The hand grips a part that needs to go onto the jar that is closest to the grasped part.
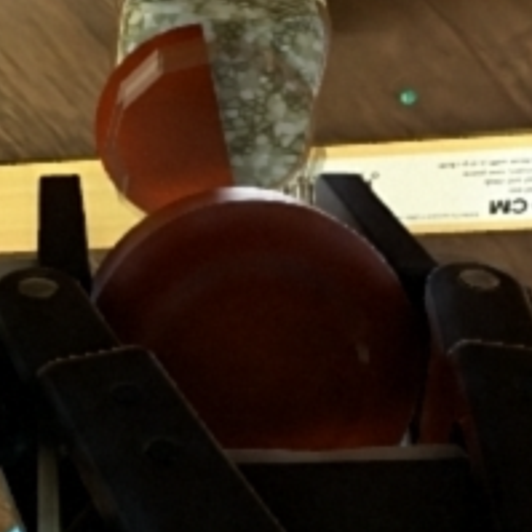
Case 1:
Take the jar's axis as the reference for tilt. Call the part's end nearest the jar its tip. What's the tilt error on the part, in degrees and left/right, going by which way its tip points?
10° left
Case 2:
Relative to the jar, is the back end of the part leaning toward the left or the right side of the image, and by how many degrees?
Toward the right side, 10 degrees
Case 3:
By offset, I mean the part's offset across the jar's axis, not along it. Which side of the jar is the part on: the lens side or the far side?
the far side
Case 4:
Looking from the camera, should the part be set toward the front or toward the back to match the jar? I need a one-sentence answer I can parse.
It should be set toward the front.
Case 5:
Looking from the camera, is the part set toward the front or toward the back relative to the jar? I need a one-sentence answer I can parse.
It is set toward the back.
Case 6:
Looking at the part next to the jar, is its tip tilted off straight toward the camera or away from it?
Its tip is tilted off away from the camera.
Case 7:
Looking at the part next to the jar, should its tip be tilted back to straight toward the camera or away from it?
Its tip should be tilted back toward the camera.
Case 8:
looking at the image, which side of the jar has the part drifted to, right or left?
right
